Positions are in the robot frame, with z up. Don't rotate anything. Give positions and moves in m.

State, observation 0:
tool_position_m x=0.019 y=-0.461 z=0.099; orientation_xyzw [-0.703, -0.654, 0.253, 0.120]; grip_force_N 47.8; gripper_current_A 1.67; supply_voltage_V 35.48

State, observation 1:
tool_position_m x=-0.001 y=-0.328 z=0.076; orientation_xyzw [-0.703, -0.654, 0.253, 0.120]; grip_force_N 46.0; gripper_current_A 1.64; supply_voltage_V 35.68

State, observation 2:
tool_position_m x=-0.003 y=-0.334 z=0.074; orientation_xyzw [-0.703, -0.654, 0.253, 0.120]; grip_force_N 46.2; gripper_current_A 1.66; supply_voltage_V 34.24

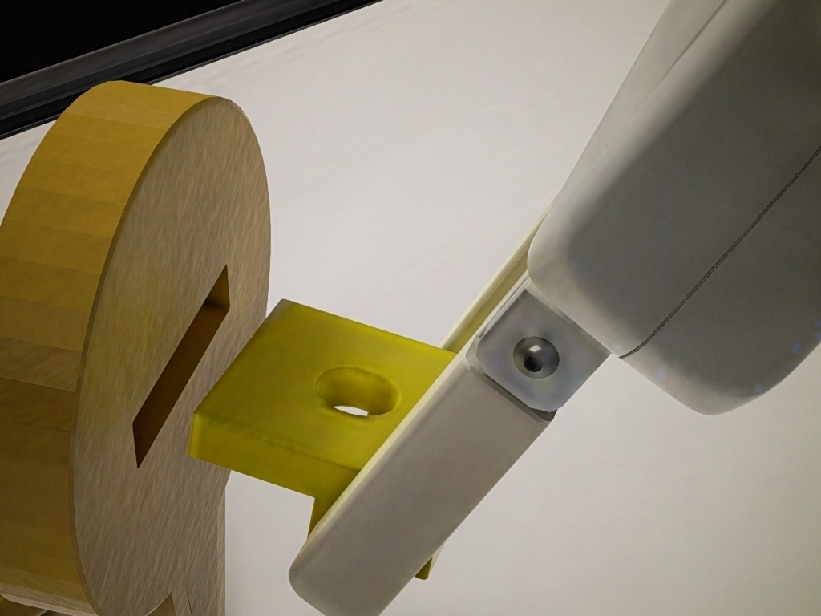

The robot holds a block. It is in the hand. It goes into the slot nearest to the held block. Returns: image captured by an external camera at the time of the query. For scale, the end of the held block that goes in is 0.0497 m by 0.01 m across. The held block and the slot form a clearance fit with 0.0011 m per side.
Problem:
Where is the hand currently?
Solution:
x=-0.003 y=-0.334 z=0.074

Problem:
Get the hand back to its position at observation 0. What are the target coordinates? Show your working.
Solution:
Now at x=-0.003 y=-0.334 z=0.074
Move by x=0.022 y=-0.127 z=0.025
x: -0.003 + 0.022 = 0.019
y: -0.334 - 0.127 = -0.461
z: 0.074 + 0.025 = 0.099
So: x=0.019 y=-0.461 z=0.099
